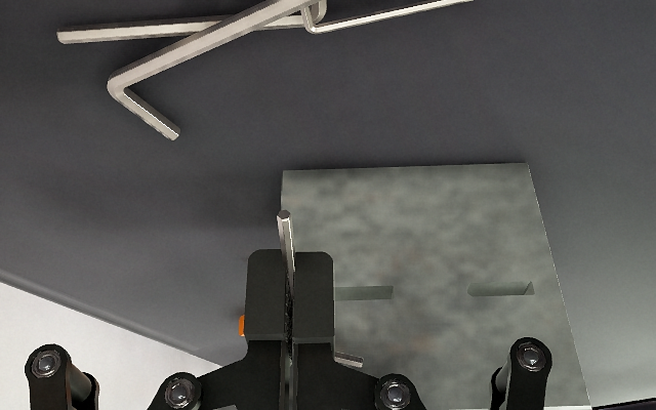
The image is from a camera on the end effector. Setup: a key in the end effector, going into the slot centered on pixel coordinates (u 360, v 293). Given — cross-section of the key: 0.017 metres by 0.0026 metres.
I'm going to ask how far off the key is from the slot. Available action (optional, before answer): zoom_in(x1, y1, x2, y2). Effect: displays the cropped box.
zoom_in(200, 170, 440, 410)
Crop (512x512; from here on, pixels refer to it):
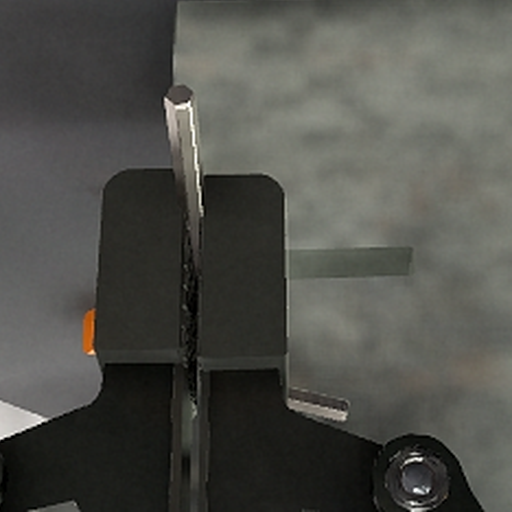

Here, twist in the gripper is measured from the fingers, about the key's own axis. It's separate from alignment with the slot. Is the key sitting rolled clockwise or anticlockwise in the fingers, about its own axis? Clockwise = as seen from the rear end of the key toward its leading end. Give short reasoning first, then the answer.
Across its leading end, its midline runs from (209, 382) to (346, 415)
Square in the fingers, that would run from (207, 399) to (348, 397)
So it's rolled about 15° clockwise
=> clockwise

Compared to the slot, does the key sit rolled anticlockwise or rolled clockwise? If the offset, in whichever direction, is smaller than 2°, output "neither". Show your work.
Across its leading end, its midline runs from (209, 382) to (346, 415)
Matched to the slot, that would run from (207, 400) to (348, 396)
So it's rolled about 16° clockwise
=> clockwise

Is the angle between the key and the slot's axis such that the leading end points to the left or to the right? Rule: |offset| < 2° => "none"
none

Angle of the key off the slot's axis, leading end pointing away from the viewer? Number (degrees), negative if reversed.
-5

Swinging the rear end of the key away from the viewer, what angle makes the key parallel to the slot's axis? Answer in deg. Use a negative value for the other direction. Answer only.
-5

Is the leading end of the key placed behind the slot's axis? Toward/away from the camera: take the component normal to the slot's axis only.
no

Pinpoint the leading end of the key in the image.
(277, 398)

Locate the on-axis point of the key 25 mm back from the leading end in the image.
(275, 294)

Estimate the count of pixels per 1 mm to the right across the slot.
7.6

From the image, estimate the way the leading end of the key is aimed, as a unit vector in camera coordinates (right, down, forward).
[0.01, 0.62, 0.79]

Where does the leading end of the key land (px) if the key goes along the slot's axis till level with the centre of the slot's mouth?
(279, 425)

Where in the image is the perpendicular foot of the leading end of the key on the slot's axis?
(345, 228)

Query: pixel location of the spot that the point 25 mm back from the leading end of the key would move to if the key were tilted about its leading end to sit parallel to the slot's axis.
(273, 316)
